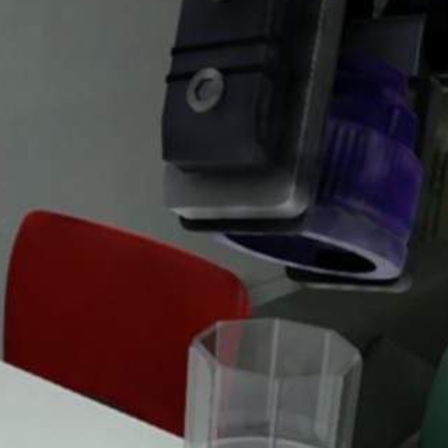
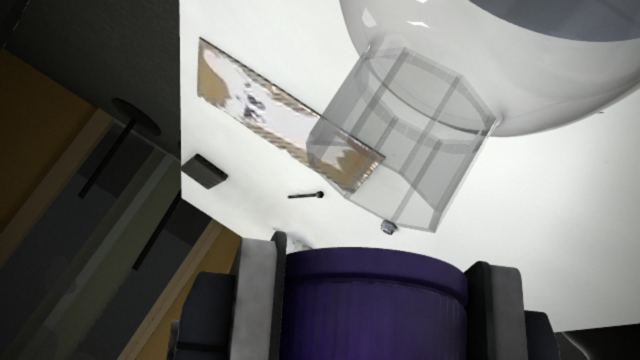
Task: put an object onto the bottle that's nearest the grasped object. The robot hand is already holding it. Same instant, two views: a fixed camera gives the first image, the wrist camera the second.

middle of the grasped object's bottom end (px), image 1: (299,251)
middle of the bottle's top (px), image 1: (278,347)
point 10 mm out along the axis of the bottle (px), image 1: (283,285)
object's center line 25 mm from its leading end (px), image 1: (336,96)
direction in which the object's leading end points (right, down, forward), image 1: [-0.23, 0.97, -0.03]
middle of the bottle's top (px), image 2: (371,187)
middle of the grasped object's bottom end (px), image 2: (365,276)
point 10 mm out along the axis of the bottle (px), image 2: (340,237)
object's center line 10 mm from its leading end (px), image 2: (362,340)
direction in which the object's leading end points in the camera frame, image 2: [0.06, -0.92, 0.38]
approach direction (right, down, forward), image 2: [0.51, -0.80, 0.31]
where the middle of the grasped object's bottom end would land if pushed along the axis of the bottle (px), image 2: (406,206)
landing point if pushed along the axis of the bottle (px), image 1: (291,334)
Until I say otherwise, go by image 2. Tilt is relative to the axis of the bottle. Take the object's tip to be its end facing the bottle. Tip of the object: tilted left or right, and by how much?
Left by 27°
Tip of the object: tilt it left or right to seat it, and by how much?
Right by 27°
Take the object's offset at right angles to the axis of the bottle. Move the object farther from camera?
Yes
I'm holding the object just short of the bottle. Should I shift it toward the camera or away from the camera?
I should shift it away from the camera.
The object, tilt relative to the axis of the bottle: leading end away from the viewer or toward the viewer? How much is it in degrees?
away, 5°
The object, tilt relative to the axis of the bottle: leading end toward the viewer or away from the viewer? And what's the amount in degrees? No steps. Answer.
away, 5°
